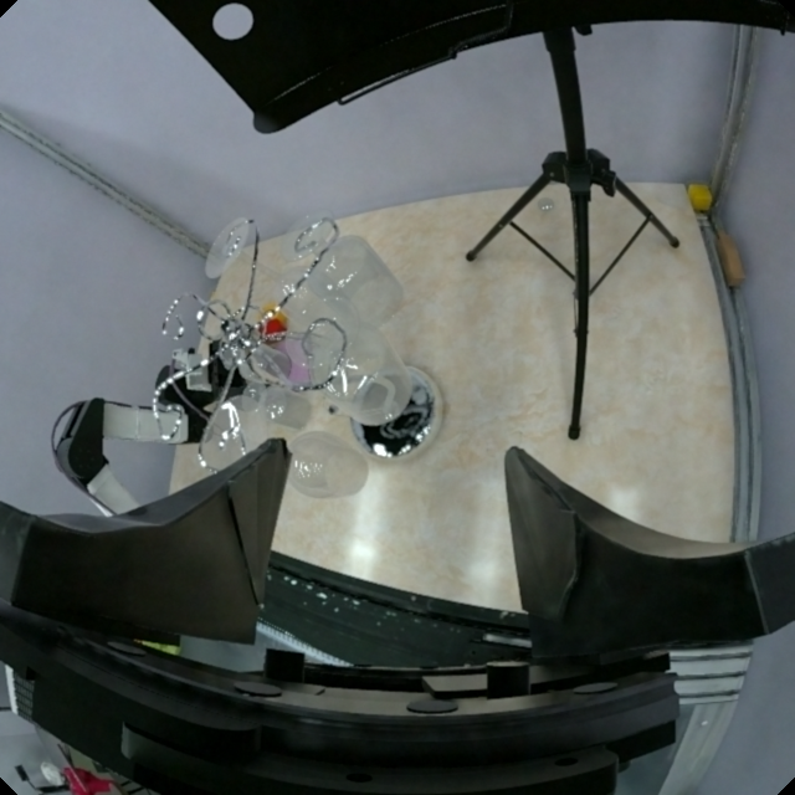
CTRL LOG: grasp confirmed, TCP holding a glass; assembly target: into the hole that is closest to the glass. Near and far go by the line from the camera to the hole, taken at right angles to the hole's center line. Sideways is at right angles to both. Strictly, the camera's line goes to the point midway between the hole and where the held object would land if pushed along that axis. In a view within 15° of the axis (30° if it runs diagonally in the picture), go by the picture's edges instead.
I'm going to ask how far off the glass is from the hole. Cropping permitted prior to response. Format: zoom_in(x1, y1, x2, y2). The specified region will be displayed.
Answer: zoom_in(190, 300, 320, 430)
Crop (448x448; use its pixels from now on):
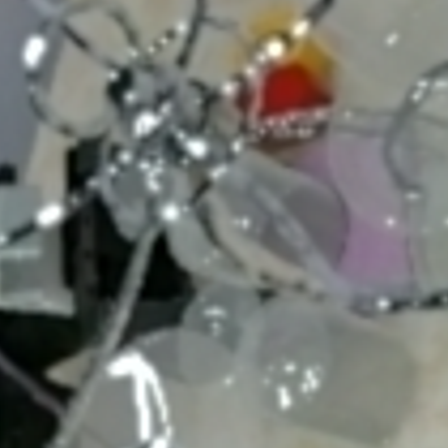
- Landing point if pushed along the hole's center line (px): [301, 242]
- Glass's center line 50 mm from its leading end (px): [236, 216]
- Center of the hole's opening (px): [301, 241]
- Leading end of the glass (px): [299, 241]
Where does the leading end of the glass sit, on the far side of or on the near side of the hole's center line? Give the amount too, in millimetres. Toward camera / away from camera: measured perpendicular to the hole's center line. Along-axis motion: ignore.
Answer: Can't tell exactly from this view: probably between 9.0 mm to the near side and 6.0 mm to the far side. I'd look again from closer, or from another side.
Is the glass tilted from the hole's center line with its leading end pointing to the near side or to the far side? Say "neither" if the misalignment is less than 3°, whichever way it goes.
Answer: neither
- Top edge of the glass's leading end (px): [323, 183]
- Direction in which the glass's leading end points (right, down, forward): [0.42, 0.20, 0.88]
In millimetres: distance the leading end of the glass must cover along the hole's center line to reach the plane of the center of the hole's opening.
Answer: Unclear at this size: probably 0 to 10 mm. A closer look would settle it.
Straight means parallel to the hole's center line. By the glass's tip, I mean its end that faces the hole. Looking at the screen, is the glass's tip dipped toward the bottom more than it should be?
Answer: No
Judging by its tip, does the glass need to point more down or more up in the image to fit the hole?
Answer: down
